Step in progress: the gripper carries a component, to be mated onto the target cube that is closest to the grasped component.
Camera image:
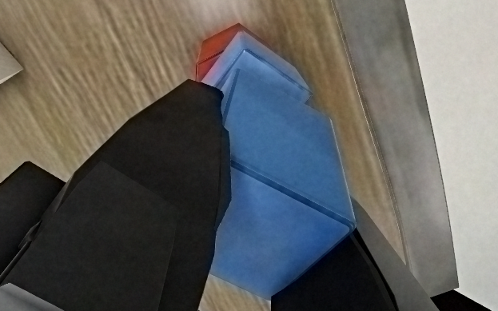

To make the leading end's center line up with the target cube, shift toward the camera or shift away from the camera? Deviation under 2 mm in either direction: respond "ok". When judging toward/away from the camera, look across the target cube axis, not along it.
ok
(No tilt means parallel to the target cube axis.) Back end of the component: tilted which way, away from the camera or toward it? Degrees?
Away from the camera, 7°
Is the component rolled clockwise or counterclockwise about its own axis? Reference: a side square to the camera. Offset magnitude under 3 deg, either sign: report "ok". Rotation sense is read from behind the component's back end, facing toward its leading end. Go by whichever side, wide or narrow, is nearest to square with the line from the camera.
clockwise
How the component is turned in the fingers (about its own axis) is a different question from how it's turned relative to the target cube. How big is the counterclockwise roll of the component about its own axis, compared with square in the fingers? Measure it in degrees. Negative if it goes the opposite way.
8
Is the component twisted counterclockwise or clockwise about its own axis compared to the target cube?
counterclockwise
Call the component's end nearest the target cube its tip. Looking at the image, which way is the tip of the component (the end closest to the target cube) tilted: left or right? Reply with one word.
right
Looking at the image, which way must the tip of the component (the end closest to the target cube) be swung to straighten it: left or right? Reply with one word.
left
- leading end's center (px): (256, 132)
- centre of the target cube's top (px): (251, 106)
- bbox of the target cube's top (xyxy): [188, 45, 314, 162]
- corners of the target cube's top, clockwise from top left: (244, 45), (314, 94), (258, 162), (188, 119)
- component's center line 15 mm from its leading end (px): (251, 175)
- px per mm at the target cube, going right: 3.1
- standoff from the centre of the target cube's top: 15.5 mm
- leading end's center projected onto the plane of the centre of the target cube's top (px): (251, 107)
